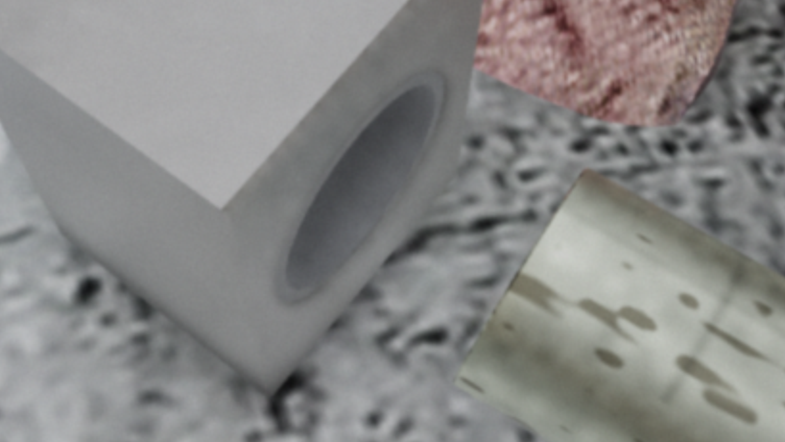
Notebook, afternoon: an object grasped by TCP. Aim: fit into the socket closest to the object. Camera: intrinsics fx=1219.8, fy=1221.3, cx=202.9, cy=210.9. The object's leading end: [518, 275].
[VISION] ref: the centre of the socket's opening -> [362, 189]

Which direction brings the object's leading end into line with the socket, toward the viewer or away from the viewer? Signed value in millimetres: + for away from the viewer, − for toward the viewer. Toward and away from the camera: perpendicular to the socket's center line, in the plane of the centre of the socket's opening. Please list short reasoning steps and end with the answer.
Leading end at [518, 275], socket at [362, 189]
Gap along the axis ≈ 25.4 mm
Pushed straight in, it lands at [367, 173]
Its miss has a component of 4.8 px toward the viewer
Scale that way ≈ 1.89 px/mm
Offset = 4.8 / 1.89 = 2.5 mm
Final answer: 2.5
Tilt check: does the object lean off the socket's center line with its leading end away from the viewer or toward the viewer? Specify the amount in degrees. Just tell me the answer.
toward, 6°
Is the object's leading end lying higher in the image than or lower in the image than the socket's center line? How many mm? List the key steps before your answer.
Leading end at [518, 275], socket at [362, 189]
Gap along the axis ≈ 25.4 mm
Pushed straight in, it lands at [367, 173]
Its miss has a component of 16.5 px toward the top of the picture
Scale that way ≈ 7.03 px/mm
Offset = 16.5 / 7.03 = 2.3 mm
Final answer: higher, 2.3 mm
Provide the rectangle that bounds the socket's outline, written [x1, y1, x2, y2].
[285, 84, 434, 289]
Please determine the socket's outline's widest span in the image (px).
245 px
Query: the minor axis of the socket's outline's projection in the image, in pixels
66 px
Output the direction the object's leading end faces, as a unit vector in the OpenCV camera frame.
[-0.82, -0.51, 0.26]
